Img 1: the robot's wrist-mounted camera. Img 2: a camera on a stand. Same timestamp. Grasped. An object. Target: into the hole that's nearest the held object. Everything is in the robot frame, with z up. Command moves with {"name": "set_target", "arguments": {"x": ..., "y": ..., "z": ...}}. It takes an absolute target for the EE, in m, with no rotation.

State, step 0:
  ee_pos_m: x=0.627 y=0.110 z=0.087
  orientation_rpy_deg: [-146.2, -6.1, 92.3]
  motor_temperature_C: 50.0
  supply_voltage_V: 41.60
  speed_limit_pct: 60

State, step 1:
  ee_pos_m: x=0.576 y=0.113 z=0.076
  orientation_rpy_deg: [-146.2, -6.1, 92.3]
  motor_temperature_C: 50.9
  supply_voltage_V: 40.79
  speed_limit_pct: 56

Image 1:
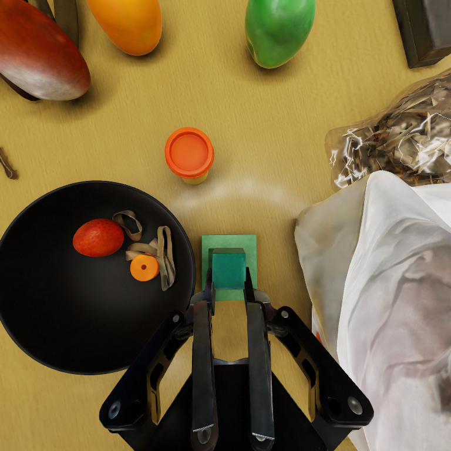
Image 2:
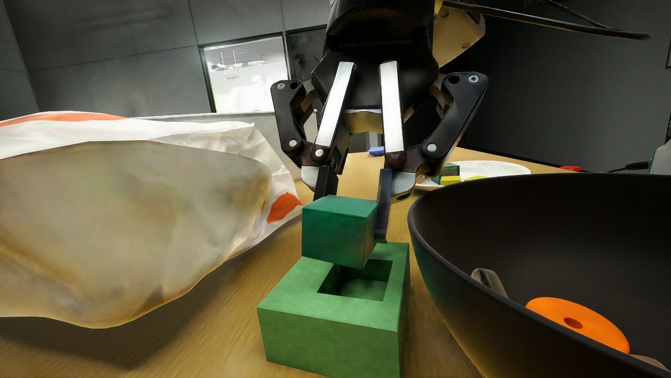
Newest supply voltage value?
40.79 V
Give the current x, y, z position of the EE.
x=0.576 y=0.113 z=0.076
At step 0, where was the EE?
x=0.627 y=0.110 z=0.087
